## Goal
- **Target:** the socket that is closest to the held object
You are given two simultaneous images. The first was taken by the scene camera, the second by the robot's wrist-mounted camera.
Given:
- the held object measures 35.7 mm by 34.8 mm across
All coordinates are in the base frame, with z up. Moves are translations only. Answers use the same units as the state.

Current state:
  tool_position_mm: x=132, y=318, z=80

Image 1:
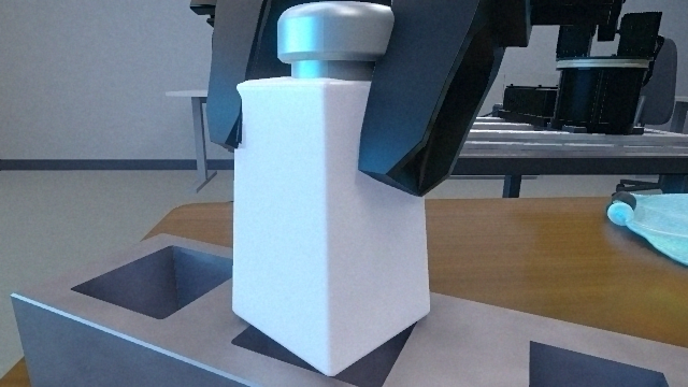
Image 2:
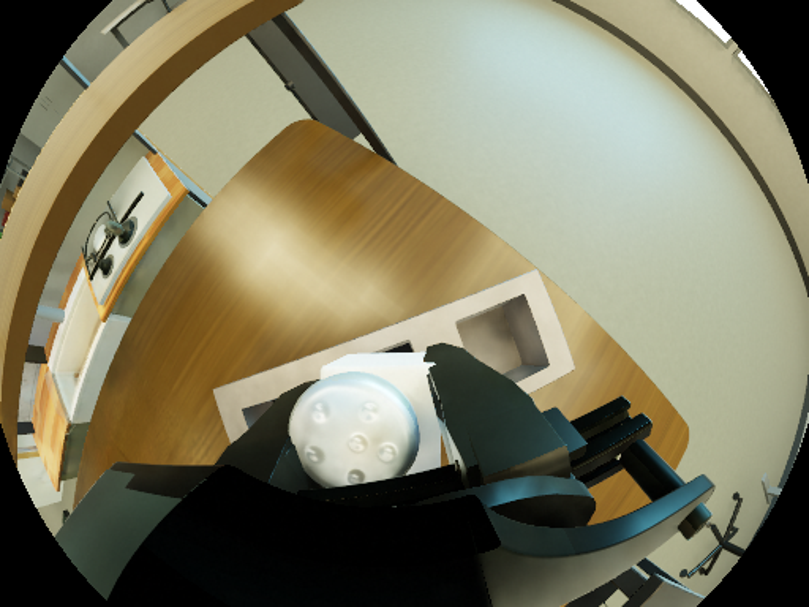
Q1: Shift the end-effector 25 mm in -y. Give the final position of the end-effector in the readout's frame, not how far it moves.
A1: x=132, y=293, z=80
